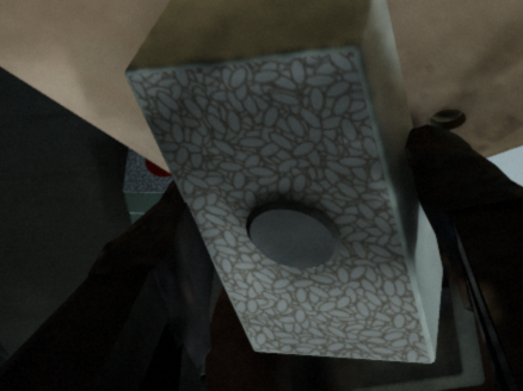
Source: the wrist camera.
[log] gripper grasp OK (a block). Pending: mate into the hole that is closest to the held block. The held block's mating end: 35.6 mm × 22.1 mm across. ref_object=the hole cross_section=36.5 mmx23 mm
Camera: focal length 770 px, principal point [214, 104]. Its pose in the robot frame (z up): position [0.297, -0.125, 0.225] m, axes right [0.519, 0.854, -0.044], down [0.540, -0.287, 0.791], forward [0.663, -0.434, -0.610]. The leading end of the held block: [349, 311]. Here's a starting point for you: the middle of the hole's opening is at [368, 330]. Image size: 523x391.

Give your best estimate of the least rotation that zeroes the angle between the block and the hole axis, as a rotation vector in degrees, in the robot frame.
[0, 16, 12]
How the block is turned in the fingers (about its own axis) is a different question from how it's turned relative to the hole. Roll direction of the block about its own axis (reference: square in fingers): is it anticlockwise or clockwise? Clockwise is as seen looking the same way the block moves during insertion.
Clockwise
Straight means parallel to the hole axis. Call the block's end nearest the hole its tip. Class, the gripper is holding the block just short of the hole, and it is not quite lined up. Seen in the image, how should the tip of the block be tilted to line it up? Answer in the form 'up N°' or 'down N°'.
up 15°
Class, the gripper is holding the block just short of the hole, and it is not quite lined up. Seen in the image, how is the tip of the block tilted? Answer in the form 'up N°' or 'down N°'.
down 15°
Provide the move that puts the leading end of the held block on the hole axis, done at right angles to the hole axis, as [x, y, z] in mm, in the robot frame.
[0.0, -0.2, 0.3]
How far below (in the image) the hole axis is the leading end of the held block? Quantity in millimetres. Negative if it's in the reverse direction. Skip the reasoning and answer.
0
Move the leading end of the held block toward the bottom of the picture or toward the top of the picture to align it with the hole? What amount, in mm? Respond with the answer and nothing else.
0 mm
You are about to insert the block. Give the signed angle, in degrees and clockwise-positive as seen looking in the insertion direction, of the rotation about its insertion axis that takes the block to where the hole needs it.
-8°
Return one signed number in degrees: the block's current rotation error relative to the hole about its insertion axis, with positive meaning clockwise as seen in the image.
8
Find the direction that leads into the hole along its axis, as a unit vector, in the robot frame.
[1.00, 0.00, 0.00]
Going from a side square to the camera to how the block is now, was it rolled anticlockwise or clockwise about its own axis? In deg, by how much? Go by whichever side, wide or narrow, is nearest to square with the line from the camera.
Clockwise, 24°
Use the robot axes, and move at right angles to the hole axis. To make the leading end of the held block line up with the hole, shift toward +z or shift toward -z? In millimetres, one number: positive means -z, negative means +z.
0
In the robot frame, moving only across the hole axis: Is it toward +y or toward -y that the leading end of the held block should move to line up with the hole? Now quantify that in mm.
0 mm
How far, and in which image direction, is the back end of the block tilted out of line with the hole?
12° to the right
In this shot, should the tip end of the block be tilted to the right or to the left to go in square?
It should be tilted to the right.
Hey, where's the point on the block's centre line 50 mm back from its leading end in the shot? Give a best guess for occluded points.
[285, 119]
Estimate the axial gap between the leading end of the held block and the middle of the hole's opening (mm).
10 mm
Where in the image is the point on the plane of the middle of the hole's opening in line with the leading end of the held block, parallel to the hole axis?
[369, 329]
